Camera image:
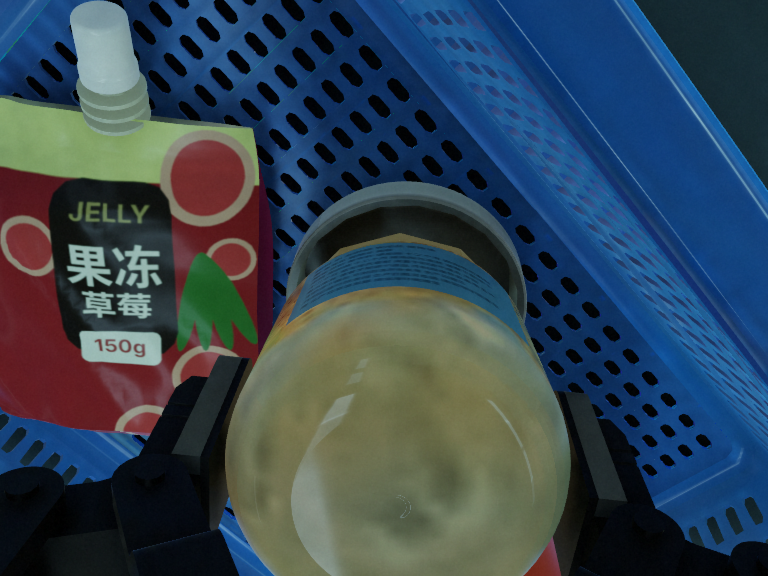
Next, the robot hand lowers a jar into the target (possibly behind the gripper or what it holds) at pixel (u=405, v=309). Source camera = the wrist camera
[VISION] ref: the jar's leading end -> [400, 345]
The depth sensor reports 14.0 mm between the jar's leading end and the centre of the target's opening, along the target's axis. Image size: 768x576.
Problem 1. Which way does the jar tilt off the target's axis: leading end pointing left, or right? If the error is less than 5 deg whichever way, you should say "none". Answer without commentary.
none
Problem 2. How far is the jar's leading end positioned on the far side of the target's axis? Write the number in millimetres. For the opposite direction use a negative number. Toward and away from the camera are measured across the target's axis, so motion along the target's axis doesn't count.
+3.4
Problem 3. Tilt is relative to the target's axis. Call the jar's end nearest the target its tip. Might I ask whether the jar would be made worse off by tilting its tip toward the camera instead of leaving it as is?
No
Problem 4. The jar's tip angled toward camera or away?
away
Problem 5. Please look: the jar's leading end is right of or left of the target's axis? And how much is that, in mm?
left, 0.8 mm
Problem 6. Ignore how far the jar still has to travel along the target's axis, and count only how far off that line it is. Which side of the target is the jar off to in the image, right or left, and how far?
Left, 0.8 mm
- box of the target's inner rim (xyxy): [295, 206, 516, 398]
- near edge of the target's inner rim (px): [412, 205]
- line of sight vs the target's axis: 30 deg
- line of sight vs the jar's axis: 22 deg
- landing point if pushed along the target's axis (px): [401, 318]
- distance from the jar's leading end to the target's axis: 3.5 mm
